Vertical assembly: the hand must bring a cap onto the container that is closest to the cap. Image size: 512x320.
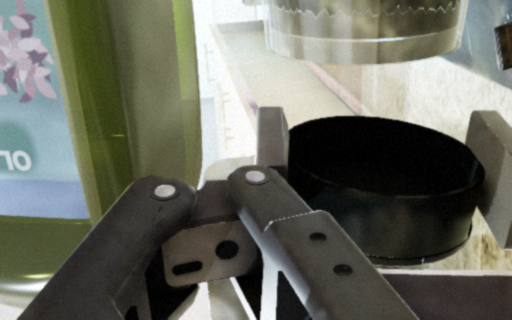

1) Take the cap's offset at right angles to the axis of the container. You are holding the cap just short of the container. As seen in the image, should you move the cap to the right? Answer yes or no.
No
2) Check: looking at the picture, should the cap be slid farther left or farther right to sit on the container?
Farther left
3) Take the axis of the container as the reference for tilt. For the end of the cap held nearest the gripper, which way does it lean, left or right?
left
